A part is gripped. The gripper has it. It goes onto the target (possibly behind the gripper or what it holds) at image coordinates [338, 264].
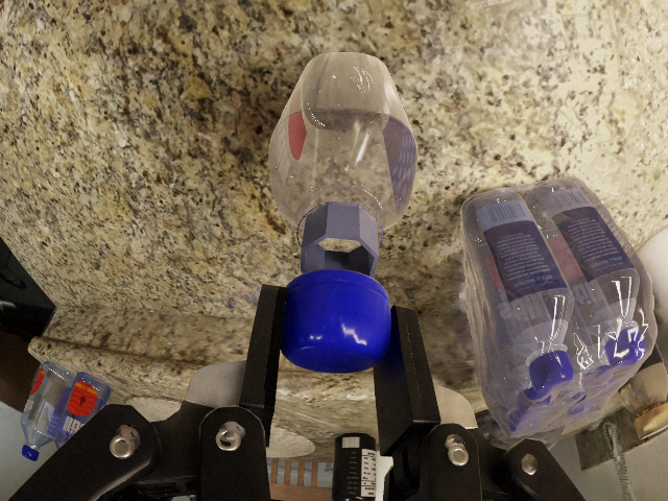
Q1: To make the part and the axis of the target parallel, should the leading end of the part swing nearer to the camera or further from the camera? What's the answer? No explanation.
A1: Further
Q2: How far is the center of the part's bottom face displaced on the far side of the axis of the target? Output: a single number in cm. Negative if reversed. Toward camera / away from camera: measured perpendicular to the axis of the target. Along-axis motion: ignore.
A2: -0.01
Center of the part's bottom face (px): (335, 295)
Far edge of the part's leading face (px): (334, 318)
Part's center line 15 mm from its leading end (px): (333, 342)
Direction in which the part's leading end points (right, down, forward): [0.05, -0.80, 0.60]
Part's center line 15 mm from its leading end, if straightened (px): (333, 339)
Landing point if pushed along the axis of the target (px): (337, 263)
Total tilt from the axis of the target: 8 degrees
